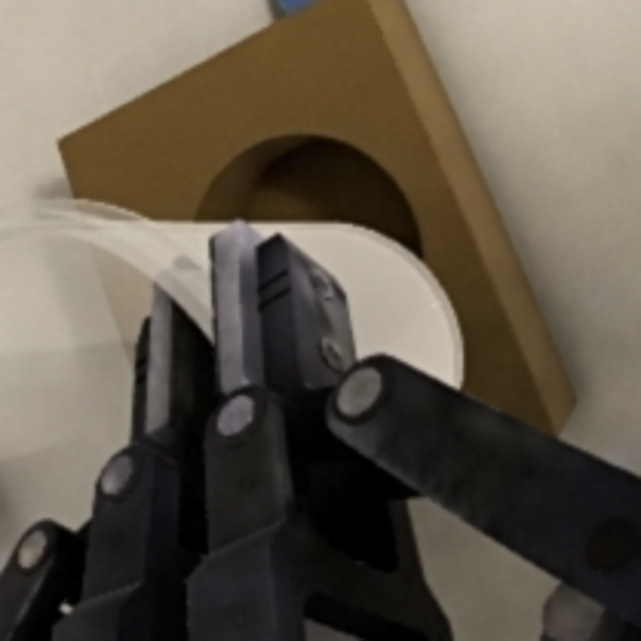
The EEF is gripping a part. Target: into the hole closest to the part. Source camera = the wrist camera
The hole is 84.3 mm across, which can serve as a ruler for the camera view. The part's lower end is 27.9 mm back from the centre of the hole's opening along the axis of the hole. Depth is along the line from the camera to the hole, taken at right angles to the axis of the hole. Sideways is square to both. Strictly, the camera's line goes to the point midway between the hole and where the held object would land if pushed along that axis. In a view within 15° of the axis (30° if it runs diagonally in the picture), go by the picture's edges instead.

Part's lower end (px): [332, 355]
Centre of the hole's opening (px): [299, 260]
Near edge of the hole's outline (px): [415, 217]
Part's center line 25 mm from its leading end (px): [296, 372]
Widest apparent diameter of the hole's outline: 251 px
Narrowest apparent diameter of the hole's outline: 232 px
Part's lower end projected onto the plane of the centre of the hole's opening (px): [365, 339]

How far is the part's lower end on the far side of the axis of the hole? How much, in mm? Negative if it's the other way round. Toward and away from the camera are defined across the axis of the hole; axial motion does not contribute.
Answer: -13.1

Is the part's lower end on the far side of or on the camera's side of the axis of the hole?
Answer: Camera's side

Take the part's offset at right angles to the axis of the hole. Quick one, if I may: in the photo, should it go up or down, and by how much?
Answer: Up, 31.6 mm
